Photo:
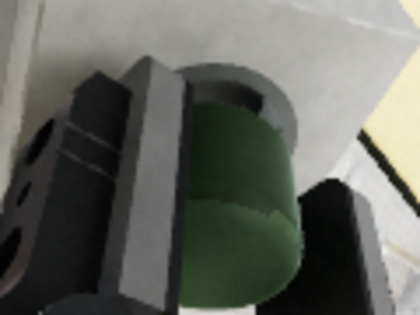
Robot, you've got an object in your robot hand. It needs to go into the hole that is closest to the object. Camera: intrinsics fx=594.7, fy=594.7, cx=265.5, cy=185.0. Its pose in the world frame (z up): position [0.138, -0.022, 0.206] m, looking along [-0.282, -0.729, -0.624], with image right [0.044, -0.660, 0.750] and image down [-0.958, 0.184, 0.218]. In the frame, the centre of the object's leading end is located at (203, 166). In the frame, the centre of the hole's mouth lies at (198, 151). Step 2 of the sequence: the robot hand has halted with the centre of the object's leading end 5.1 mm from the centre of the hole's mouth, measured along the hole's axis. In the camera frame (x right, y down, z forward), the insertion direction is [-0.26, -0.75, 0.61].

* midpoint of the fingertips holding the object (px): (227, 193)
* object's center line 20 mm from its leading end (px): (200, 269)
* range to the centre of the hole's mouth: 10.4 cm
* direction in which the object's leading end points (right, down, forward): [-0.05, -0.76, 0.65]
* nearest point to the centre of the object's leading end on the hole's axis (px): (204, 173)
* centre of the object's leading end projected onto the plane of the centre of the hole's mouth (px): (197, 145)
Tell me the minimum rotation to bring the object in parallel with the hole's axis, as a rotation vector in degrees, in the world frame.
[10, 4, 5]
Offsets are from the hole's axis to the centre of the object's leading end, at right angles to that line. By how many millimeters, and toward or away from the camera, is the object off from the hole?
1.6 mm toward the camera.
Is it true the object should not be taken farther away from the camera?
No
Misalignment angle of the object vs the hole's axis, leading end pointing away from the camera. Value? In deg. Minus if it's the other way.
3
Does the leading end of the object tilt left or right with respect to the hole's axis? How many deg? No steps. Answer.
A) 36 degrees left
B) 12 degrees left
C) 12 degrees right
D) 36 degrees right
C
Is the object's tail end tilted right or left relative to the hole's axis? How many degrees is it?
left, 12 degrees
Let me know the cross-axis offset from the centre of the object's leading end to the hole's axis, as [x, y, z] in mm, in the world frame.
[-1.3, -0.8, -0.5]
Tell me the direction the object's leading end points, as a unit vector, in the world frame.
[0.54, -0.58, -0.61]
